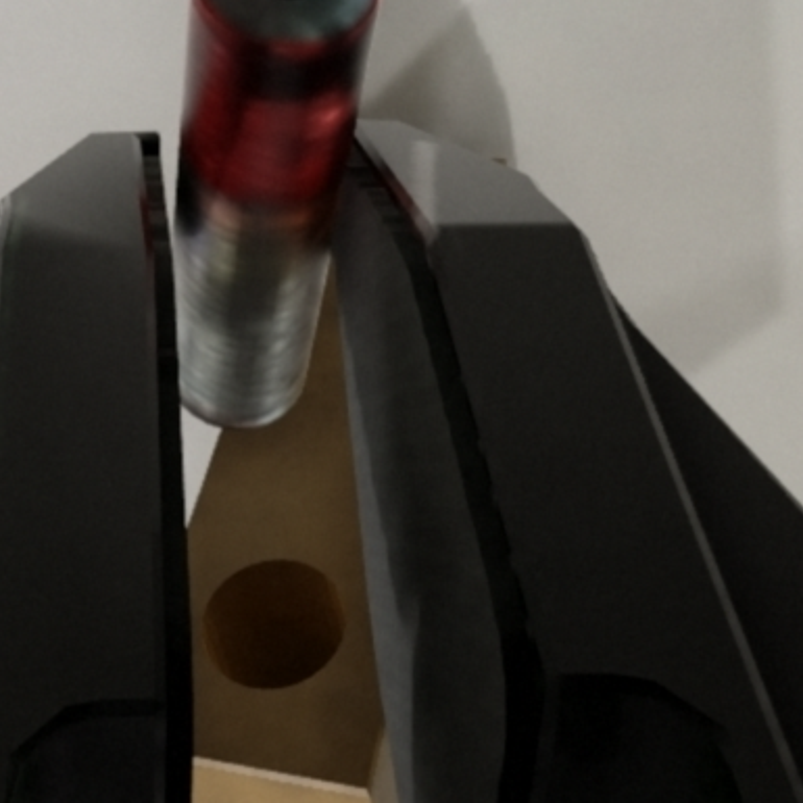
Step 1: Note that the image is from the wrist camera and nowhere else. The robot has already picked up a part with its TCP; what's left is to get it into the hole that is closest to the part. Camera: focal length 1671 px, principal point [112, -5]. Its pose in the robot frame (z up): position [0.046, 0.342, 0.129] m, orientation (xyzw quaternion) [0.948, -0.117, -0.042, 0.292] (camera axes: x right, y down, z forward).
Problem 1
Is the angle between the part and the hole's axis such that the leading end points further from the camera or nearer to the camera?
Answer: Further
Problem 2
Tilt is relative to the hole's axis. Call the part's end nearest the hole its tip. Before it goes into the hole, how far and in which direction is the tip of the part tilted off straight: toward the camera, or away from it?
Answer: 17° away from the camera
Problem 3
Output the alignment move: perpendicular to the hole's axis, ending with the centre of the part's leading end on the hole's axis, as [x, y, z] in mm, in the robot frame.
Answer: [-1.2, 0.0, 8.6]
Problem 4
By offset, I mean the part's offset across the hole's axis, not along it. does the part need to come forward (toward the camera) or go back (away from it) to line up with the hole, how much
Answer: forward, 8.2 mm
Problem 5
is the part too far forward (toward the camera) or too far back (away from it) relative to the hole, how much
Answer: too far back, 8.2 mm
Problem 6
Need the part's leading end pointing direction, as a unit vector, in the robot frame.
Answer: [-0.25, -0.93, -0.25]
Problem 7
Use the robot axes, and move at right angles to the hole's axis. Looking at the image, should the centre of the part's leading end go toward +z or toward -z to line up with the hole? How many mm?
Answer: 8.6 mm +z
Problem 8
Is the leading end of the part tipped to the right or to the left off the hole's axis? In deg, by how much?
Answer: 12° left
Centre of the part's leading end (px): [233, 370]
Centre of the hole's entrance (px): [272, 622]
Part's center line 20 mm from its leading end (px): [254, 217]
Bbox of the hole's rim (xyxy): [201, 559, 345, 689]
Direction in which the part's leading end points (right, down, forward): [-0.01, 0.66, 0.75]
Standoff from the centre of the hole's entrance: 17.7 mm
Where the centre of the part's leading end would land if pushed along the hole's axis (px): [280, 524]
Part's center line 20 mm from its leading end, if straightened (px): [171, 164]
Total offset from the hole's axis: 8.7 mm
